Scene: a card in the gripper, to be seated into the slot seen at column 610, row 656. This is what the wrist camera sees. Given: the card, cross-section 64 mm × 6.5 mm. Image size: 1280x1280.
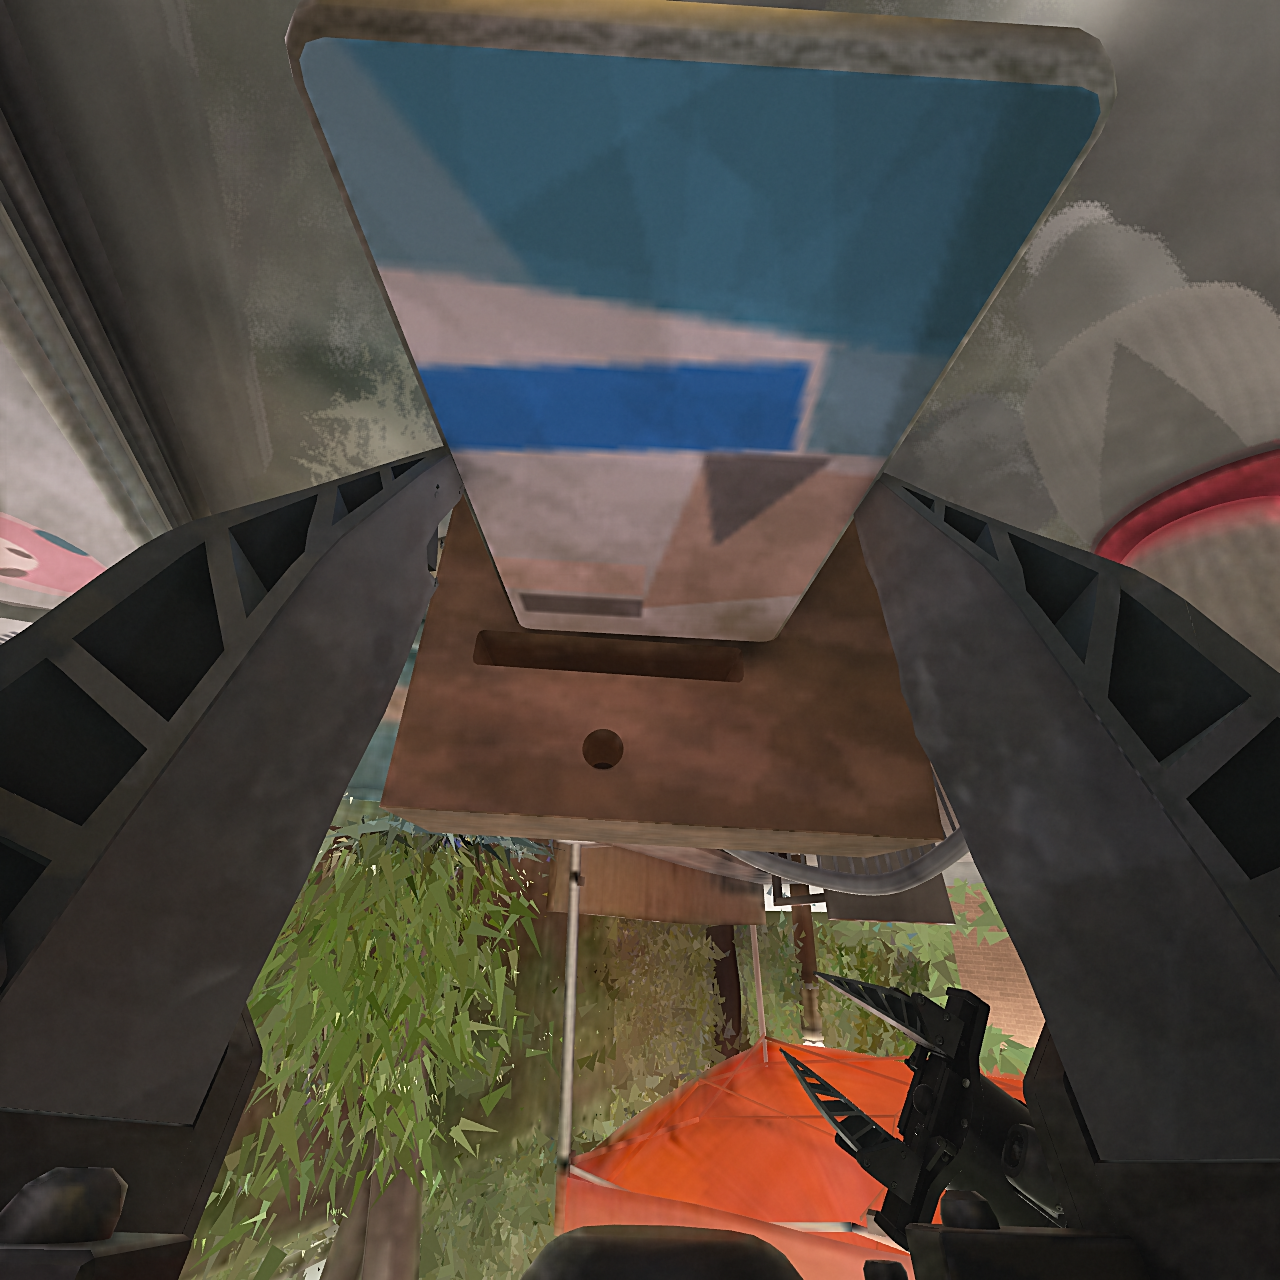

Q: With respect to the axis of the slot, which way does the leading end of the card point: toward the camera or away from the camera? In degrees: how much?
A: away, 3 deg
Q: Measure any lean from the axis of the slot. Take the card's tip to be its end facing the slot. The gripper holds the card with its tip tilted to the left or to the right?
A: The tip is tilted to the right.
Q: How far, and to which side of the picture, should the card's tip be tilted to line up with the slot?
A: 2° to the left
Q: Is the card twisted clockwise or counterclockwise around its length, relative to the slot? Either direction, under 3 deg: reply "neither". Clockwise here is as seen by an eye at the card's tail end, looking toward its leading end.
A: neither
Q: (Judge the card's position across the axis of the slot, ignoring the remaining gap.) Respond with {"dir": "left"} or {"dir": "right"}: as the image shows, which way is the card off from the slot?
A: {"dir": "right"}
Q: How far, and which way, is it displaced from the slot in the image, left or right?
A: 8.3 mm right
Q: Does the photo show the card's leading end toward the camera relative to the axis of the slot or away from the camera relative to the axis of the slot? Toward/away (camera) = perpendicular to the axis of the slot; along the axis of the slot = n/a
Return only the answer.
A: away
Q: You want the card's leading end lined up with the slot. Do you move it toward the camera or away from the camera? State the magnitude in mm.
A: toward, 7.7 mm
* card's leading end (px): [646, 625]
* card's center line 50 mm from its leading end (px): [659, 502]
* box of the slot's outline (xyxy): [471, 629, 744, 682]
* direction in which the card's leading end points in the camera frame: [-0.03, 0.39, 0.92]
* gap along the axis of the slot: 3.6 mm
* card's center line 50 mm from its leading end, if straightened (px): [668, 489]
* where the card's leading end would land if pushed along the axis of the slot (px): [645, 632]
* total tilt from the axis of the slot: 4 deg
